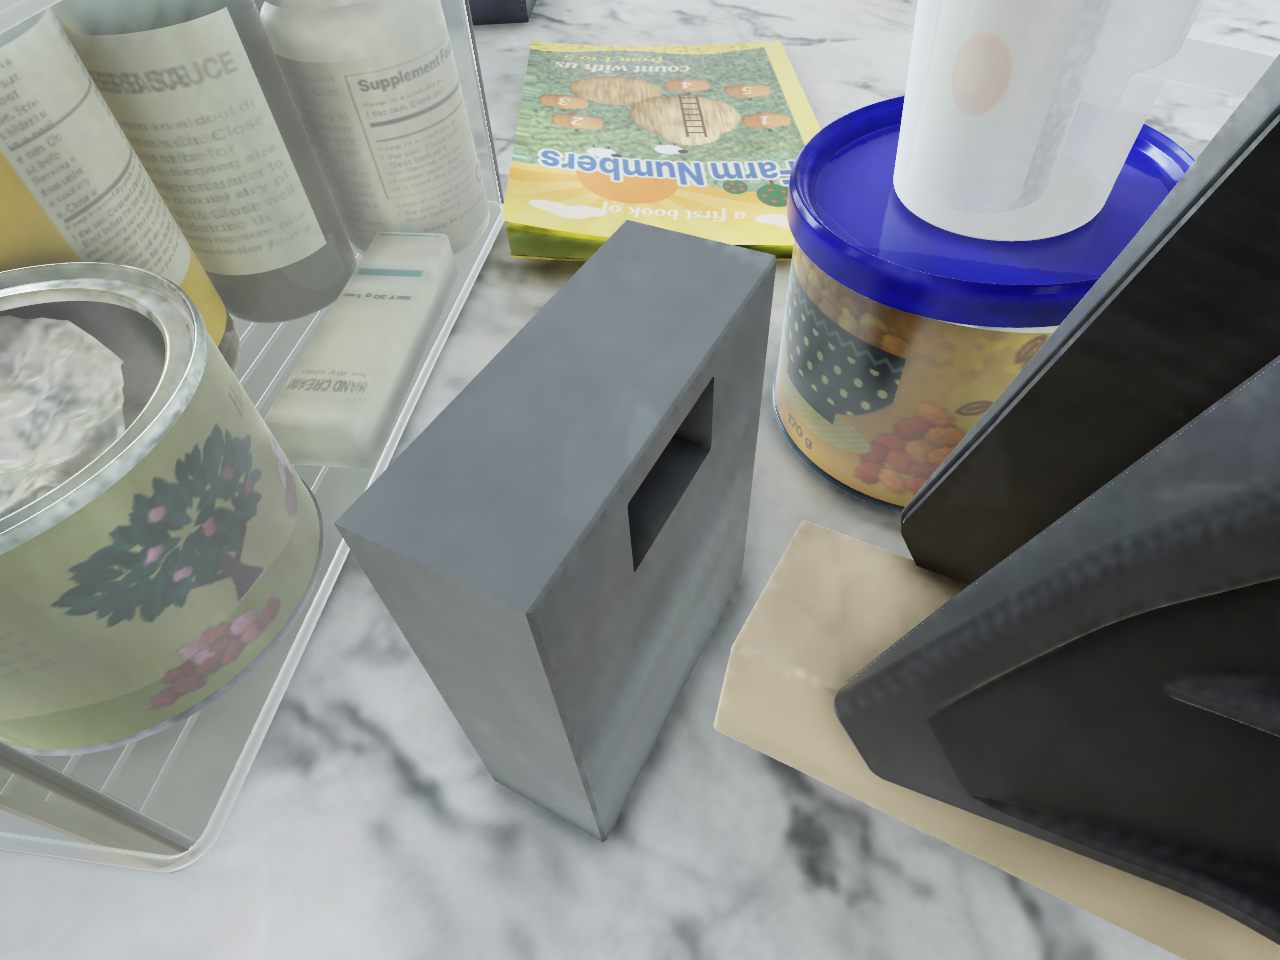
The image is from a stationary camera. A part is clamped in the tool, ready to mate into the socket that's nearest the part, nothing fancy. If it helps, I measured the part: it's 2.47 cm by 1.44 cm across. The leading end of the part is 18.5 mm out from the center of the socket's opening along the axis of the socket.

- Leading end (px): (759, 617)
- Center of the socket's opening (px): (674, 473)
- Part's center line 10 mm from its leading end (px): (839, 651)
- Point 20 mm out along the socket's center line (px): (814, 523)
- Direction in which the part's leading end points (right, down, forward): [-0.88, -0.33, 0.33]
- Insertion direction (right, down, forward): [-0.88, -0.33, 0.33]
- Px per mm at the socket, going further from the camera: 2.2
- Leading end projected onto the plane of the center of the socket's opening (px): (626, 561)
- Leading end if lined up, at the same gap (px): (802, 519)
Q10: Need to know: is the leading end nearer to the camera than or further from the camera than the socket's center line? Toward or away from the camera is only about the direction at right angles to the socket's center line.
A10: Nearer
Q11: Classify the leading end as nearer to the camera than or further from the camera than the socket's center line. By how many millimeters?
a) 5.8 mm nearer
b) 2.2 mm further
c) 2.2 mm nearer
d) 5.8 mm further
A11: a
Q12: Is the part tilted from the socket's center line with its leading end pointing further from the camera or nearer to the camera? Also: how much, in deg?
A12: 0°
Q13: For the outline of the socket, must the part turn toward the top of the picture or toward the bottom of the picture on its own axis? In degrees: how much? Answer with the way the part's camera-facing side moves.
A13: Down, 15°
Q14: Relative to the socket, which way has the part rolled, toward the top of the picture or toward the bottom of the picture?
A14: Up
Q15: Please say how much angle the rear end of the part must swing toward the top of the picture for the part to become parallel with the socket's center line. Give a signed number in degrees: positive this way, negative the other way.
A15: 0
